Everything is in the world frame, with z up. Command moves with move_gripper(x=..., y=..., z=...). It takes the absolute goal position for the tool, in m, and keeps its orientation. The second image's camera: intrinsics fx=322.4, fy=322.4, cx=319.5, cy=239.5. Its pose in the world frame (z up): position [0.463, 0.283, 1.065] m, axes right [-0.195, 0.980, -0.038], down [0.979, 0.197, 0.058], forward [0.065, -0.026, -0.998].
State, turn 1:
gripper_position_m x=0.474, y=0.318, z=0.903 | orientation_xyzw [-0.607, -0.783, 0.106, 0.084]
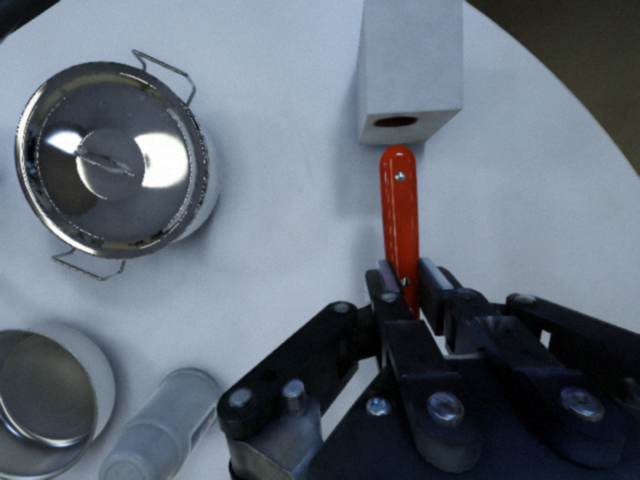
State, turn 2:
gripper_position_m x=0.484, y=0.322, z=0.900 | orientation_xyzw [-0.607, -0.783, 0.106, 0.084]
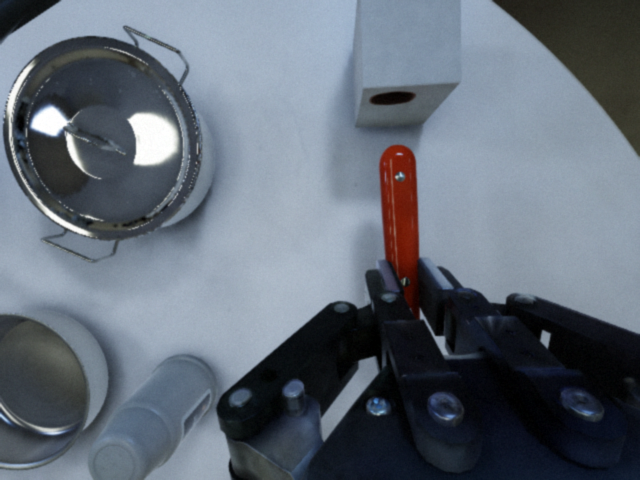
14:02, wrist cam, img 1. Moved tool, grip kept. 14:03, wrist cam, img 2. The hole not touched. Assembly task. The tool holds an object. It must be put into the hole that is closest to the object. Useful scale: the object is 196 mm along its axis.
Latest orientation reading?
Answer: [-0.607, -0.783, 0.106, 0.084]

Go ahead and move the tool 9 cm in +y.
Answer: move_gripper(x=0.484, y=0.412, z=0.900)

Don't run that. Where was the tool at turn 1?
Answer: x=0.474, y=0.318, z=0.903
